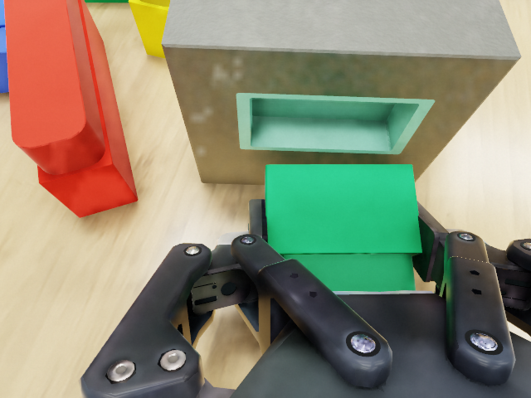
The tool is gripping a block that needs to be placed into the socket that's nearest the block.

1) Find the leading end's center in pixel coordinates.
[332, 176]
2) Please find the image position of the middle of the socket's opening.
[327, 127]
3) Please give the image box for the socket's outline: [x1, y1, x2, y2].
[249, 97, 420, 151]
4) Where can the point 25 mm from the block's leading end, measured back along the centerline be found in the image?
[335, 229]
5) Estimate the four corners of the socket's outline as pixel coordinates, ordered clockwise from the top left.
[249, 97], [420, 103], [391, 151], [250, 146]
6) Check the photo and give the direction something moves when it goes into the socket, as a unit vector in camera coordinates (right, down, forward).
[0.02, -0.90, 0.43]
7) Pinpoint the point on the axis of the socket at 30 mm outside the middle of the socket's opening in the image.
[331, 191]
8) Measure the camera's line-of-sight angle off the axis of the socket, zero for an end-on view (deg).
53
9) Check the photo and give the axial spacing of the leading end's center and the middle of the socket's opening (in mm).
9
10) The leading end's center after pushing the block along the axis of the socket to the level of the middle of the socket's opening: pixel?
[331, 159]
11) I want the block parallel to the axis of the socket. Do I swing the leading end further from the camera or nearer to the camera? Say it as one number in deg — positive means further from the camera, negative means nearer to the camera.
10
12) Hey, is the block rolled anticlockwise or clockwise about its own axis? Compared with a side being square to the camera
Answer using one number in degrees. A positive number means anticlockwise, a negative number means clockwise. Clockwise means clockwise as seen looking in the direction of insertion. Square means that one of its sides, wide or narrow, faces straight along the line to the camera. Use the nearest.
-12
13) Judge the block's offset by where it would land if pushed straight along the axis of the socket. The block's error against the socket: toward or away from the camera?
Away
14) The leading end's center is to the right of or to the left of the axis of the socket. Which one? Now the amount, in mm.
1 mm right
